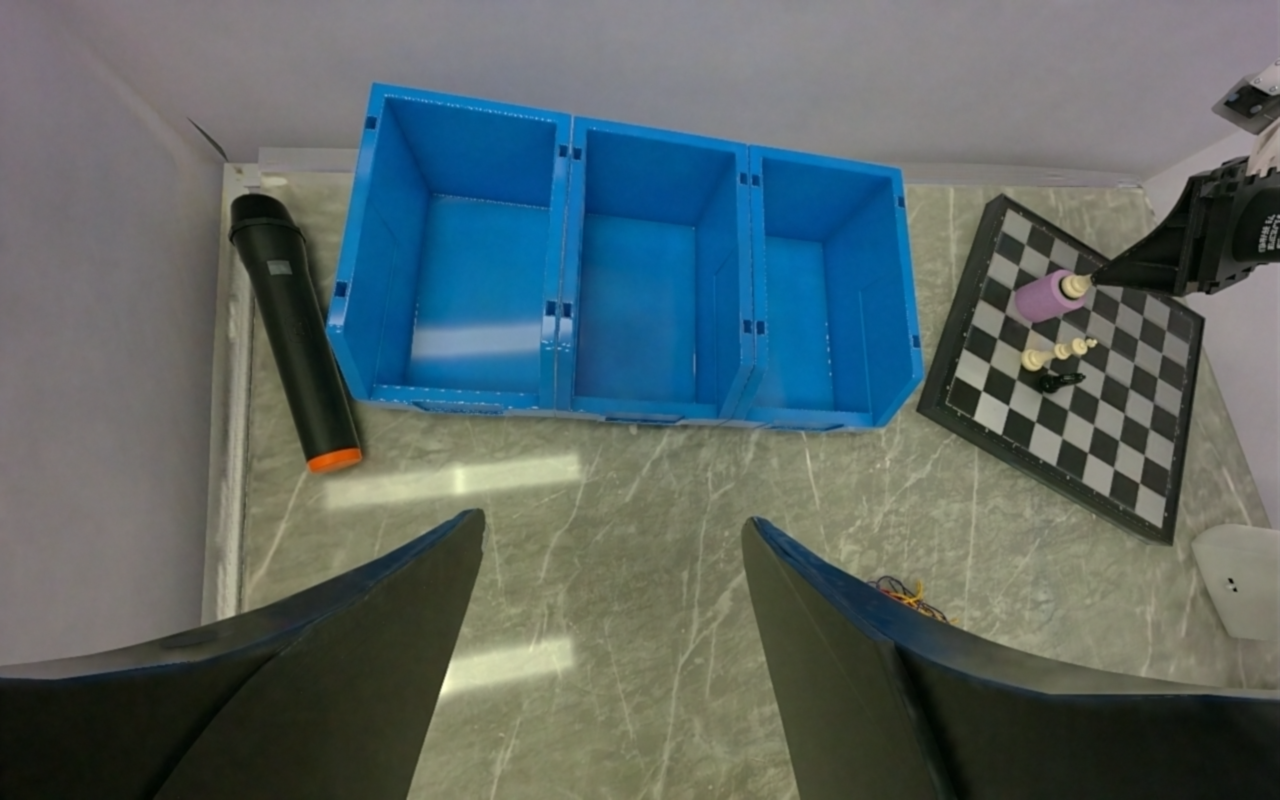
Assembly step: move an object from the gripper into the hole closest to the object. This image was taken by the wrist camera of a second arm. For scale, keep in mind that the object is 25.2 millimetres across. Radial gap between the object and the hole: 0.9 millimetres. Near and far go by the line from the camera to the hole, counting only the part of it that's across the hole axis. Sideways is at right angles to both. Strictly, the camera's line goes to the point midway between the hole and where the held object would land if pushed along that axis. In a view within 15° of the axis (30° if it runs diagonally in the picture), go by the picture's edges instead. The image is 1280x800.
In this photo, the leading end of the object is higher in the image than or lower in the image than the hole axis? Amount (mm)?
0 mm
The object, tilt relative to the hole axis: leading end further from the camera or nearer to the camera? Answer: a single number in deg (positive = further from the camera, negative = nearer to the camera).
3
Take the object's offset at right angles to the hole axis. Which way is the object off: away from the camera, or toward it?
away
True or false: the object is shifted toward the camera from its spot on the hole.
False
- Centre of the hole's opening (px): (1069, 288)
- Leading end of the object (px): (1071, 287)
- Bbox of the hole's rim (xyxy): [1058, 277, 1079, 300]
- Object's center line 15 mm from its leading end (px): (1086, 281)
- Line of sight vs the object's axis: 56°
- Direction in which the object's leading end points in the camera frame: [-0.12, 0.20, 0.97]
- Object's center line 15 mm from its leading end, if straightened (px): (1087, 281)
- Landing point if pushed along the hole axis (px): (1070, 287)
